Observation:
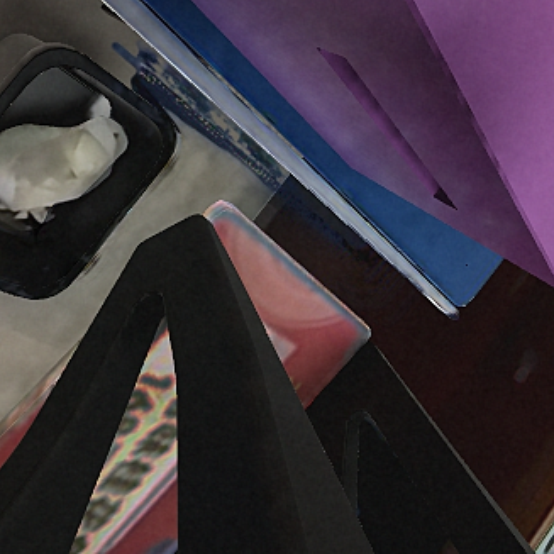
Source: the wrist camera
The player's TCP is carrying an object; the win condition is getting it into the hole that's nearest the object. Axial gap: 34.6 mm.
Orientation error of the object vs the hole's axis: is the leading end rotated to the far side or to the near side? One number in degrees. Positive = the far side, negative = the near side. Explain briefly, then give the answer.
Leading end at (310, 274)
50 mm back along its center line: (139, 455)
If it were straight, that would be at (159, 472)
The difference has a component of 3.7 px to the near side
At about 2.81 px/mm, that's 3.7 / 2.81 = 1.3 mm
Its tail end leans asin(1.3 / 50) = 1° that way, so its leading end points to the far side
So: 1
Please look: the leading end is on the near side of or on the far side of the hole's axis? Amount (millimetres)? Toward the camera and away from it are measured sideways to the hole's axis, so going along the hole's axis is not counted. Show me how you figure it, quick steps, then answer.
Leading end at (310, 274), hole at (399, 142)
Gap along the axis ≈ 34.6 mm
Pushed straight in, it lands at (407, 145)
Its miss has a component of 2.9 px to the near side
Scale that way ≈ 1.08 px/mm
Offset = 2.9 / 1.08 = 2.7 mm
So: 2.7 mm to the near side
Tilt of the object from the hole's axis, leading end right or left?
Right
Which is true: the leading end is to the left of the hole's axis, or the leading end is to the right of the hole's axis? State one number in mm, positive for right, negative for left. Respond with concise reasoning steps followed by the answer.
Leading end at (310, 274), hole at (399, 142)
Gap along the axis ≈ 34.6 mm
Pushed straight in, it lands at (407, 145)
Its miss has a component of 8.5 px right
Scale that way ≈ 4.66 px/mm
Offset = 8.5 / 4.66 = 1.8 mm
So: 1.8
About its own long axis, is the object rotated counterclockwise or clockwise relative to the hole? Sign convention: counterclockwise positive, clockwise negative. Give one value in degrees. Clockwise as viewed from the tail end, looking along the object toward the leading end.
5
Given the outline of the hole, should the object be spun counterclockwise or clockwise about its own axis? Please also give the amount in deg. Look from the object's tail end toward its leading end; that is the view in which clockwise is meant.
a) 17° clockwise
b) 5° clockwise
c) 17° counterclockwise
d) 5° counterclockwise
b
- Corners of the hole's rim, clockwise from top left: (315, 46), (344, 57), (458, 211), (433, 197)
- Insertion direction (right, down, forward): [0.61, -0.78, 0.08]
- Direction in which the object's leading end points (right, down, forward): [0.70, -0.71, 0.08]
